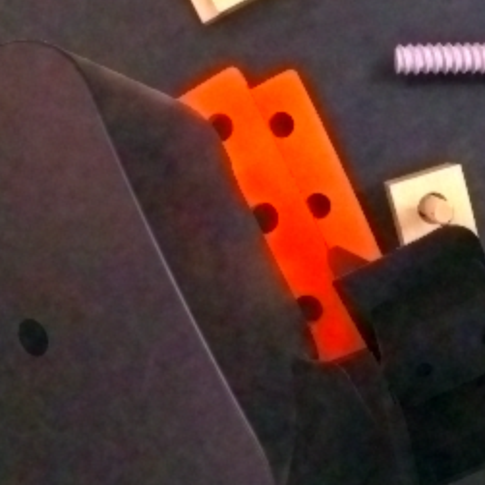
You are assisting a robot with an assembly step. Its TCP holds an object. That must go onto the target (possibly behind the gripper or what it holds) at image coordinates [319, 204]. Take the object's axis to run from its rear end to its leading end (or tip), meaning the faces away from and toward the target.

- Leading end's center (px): (268, 219)
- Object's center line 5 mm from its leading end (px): (265, 220)
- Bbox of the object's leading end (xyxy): [171, 68, 372, 370]
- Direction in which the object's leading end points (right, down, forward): [0.25, 0.01, 0.97]
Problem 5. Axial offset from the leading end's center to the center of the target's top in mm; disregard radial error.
Can't tell exactly when looking along the axis: about 20 to 41 mm. A look from the side would settle it.
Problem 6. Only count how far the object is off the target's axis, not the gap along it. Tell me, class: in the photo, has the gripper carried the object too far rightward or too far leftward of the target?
It has carried it too far leftward.
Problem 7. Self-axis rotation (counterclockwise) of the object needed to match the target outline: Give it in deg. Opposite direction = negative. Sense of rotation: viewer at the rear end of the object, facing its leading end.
-2
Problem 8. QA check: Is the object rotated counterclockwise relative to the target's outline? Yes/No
Yes
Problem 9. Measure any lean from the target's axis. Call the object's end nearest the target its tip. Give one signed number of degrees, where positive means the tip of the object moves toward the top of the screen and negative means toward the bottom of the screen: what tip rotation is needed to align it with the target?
6
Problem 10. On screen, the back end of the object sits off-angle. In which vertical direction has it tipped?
Up
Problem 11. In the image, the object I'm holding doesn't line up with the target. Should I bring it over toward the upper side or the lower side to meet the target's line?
upper
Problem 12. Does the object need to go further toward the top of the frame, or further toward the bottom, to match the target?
Further toward the top
